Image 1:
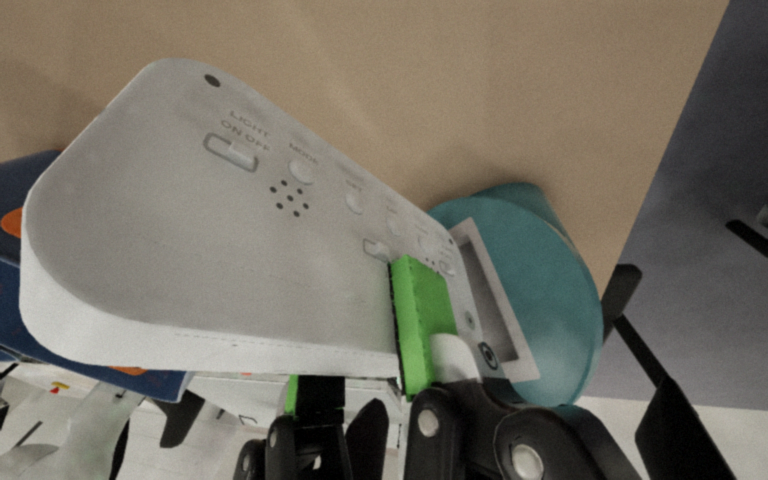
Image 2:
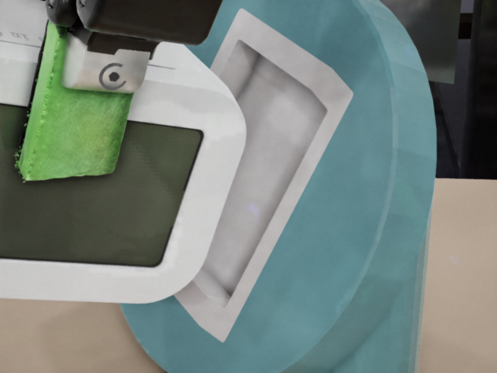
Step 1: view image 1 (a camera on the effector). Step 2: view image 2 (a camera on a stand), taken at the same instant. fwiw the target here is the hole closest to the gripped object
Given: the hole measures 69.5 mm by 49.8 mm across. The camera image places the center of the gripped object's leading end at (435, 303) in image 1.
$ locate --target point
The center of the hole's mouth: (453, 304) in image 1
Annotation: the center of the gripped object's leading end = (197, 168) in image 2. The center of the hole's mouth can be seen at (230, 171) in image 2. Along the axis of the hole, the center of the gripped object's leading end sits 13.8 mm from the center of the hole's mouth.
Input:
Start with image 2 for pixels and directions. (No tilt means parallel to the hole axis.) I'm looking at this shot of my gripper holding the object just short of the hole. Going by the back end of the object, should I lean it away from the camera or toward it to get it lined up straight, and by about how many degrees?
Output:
Toward the camera, 10°
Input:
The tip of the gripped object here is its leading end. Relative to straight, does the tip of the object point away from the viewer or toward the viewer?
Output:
toward
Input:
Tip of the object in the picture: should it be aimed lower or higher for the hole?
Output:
lower
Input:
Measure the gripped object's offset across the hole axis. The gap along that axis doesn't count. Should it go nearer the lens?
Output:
No
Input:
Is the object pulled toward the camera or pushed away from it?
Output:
pulled
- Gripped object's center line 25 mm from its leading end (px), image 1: (406, 293)
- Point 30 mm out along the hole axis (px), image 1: (419, 304)
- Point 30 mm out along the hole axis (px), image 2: (151, 151)
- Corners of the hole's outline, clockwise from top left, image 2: (238, 36), (330, 104), (222, 314), (145, 228)
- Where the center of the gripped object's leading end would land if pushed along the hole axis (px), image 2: (232, 177)
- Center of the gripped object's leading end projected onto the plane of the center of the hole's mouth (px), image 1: (450, 304)
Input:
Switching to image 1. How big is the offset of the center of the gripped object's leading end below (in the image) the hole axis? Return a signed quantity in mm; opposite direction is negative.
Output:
-0.3
